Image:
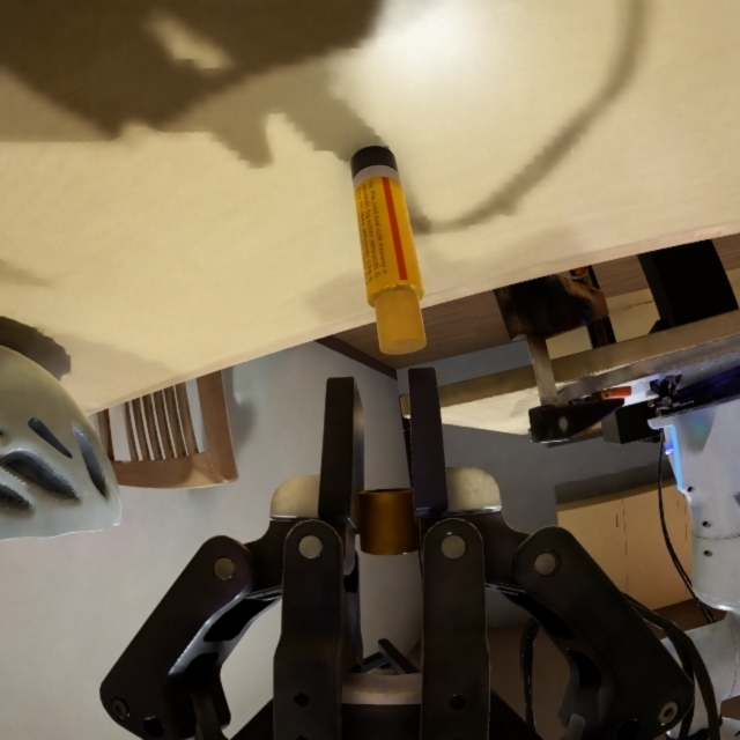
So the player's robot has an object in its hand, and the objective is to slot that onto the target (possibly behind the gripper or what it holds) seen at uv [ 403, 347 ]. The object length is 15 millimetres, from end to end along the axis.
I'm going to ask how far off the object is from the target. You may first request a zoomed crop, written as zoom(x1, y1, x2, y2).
zoom(230, 230, 590, 590)
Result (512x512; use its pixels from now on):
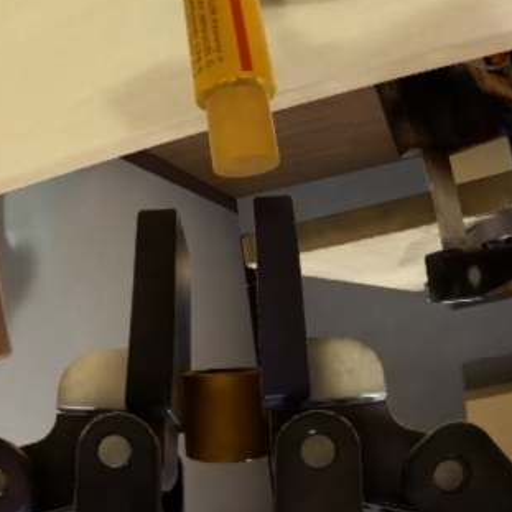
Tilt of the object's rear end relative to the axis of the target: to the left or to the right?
left
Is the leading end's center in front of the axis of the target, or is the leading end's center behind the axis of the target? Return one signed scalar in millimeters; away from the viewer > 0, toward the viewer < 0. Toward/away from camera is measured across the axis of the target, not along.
8.0
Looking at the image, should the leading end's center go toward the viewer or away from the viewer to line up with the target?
toward
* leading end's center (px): (224, 370)
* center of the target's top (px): (246, 166)
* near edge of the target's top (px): (246, 155)
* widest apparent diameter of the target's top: 67 px
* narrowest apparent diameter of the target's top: 21 px
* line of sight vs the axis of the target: 72°
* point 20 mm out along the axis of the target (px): (262, 281)
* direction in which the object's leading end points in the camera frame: [-0.04, -0.97, 0.26]
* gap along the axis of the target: 34.2 mm
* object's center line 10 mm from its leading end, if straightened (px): (231, 425)
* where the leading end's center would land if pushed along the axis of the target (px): (202, 185)
